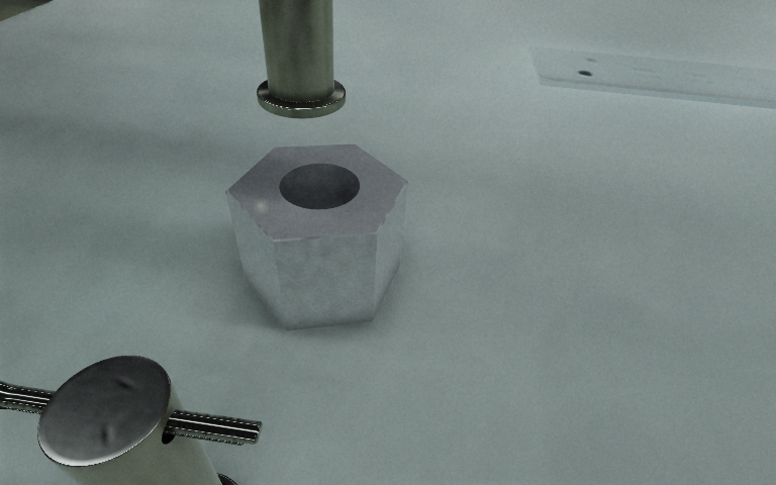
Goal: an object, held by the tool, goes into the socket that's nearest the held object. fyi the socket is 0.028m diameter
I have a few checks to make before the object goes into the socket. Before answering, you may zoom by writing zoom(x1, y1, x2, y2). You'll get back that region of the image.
zoom(110, 0, 460, 350)
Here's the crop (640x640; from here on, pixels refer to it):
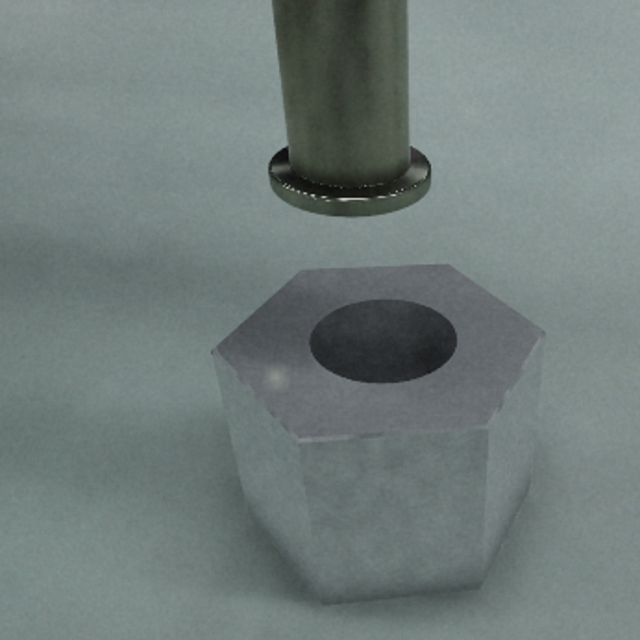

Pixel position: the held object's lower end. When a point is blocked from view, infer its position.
[351, 182]

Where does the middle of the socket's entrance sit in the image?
[384, 338]

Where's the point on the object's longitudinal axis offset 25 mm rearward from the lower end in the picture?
[341, 20]

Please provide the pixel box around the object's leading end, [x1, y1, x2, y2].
[270, 150, 431, 219]

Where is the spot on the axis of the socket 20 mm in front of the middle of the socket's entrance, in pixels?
[379, 244]

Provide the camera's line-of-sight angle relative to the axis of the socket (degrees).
55.2°

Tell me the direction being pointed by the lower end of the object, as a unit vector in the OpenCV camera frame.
[-0.07, 0.75, 0.66]

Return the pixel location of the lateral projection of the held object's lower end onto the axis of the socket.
[376, 186]

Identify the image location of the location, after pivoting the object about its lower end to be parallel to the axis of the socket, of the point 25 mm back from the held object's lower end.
[340, 20]

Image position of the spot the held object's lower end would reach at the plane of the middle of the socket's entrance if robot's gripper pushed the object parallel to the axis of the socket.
[363, 334]

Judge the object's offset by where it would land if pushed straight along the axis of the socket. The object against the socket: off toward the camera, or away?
away
